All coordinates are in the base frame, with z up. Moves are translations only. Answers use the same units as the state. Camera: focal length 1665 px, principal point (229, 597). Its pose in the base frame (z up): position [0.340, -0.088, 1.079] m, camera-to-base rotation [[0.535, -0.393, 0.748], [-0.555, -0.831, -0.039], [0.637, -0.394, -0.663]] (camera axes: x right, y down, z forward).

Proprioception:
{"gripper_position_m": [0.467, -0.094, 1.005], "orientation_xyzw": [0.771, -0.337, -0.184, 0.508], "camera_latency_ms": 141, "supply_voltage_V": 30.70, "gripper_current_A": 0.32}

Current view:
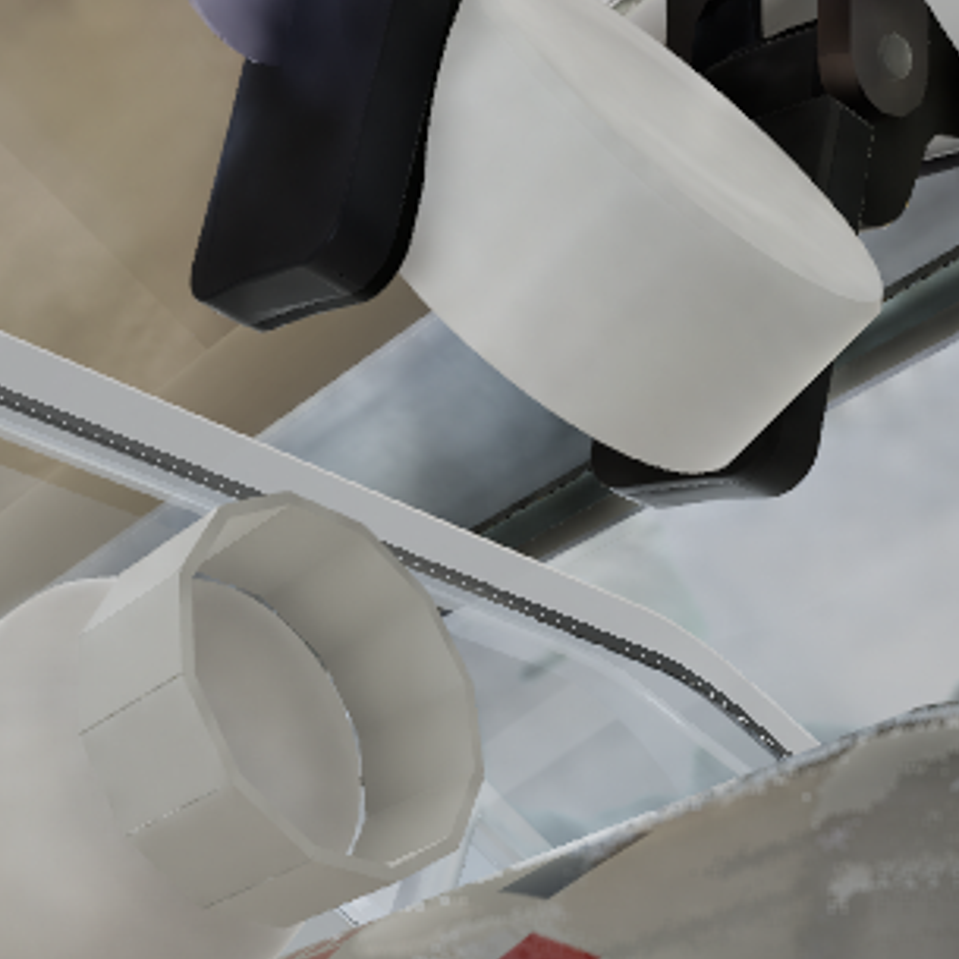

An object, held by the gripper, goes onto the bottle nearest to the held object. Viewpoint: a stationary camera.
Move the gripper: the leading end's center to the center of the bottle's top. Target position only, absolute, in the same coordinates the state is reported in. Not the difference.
[0.449, -0.113, 0.977]
